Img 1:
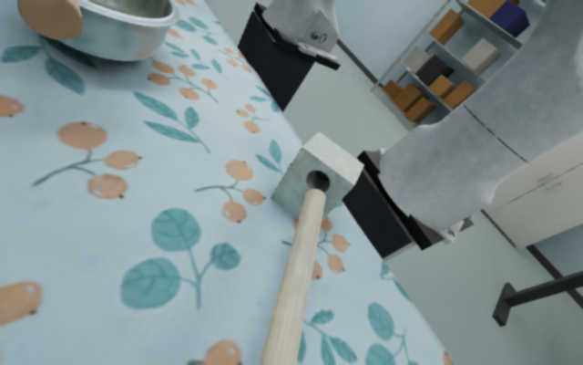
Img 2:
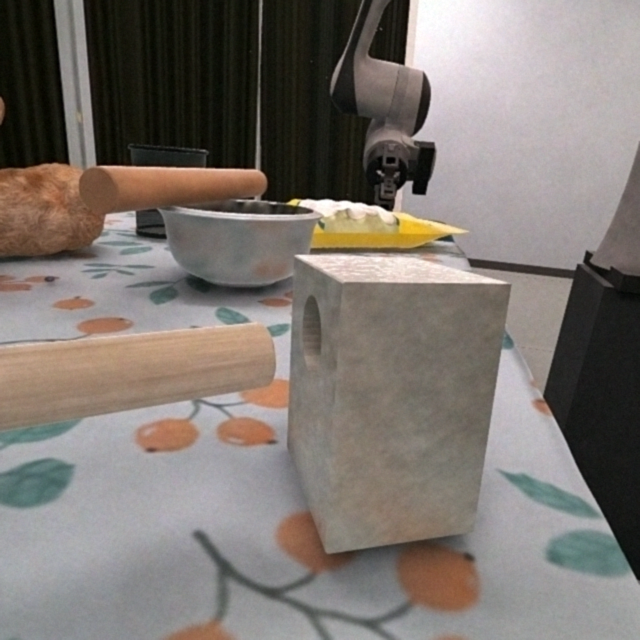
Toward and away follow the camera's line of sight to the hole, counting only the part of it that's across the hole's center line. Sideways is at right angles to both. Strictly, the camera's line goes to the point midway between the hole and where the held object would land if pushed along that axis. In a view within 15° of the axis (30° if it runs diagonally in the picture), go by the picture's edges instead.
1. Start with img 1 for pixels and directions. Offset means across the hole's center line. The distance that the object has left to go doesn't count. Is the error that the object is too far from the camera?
Yes
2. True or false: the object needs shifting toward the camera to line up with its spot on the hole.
True
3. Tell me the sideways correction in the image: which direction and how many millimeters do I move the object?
Left, 5.7 mm
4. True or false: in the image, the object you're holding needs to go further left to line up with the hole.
True
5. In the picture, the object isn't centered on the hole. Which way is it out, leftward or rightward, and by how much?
Rightward, 5.7 mm
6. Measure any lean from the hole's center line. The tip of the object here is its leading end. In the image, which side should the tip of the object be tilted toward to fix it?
Right
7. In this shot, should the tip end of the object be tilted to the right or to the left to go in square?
It should be tilted to the right.
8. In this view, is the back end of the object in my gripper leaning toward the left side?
No
